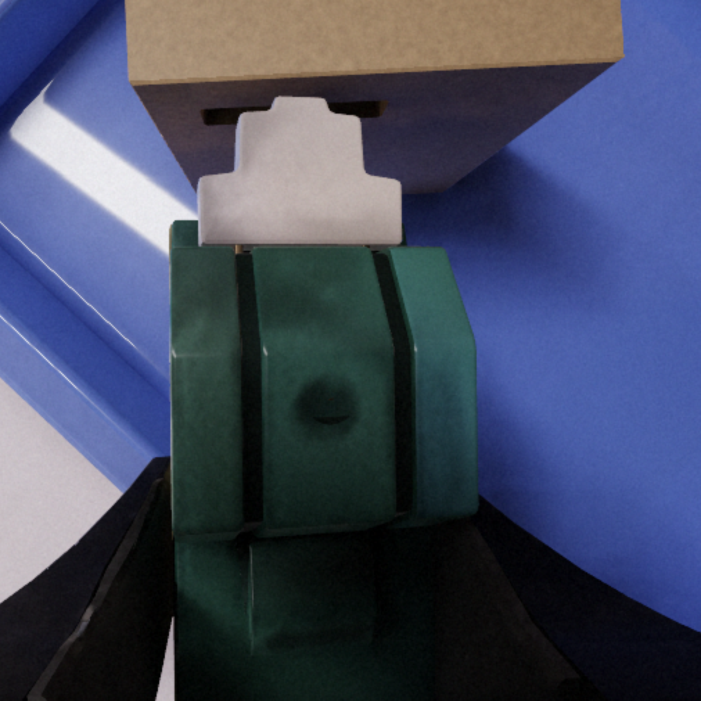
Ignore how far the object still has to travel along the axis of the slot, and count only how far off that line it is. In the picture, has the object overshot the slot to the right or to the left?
It has overshot to the right.
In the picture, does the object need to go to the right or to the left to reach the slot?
It needs to go to the left.
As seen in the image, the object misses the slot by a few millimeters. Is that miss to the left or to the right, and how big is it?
To the right, 0.6 mm
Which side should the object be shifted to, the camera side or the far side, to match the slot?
The far side, 14.2 mm.
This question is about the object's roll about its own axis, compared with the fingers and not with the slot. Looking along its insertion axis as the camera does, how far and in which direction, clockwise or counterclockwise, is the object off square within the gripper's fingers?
It's 8° clockwise off square in the fingers.
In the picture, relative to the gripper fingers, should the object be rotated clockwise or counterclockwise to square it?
It should be rotated counterclockwise.
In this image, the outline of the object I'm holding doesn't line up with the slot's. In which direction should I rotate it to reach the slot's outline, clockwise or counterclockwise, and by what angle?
Counterclockwise, 8°.
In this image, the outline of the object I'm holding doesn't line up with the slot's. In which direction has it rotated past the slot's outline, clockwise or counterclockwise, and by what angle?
Clockwise, 8°.
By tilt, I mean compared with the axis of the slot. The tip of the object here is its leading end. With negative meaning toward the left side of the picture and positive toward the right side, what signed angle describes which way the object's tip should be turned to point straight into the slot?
-2°
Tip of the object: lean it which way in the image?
Left
